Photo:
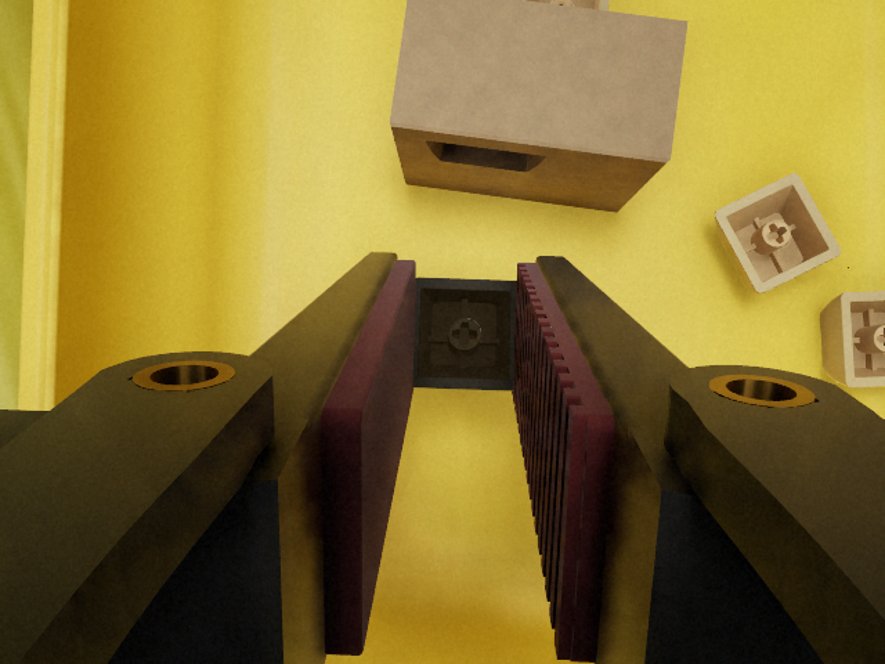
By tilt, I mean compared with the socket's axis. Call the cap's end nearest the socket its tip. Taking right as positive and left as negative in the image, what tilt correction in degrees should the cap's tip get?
6°
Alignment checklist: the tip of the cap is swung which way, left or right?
left
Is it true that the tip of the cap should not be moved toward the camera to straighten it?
No
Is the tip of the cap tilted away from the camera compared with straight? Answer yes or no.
yes
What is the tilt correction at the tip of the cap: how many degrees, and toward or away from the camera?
11° toward the camera
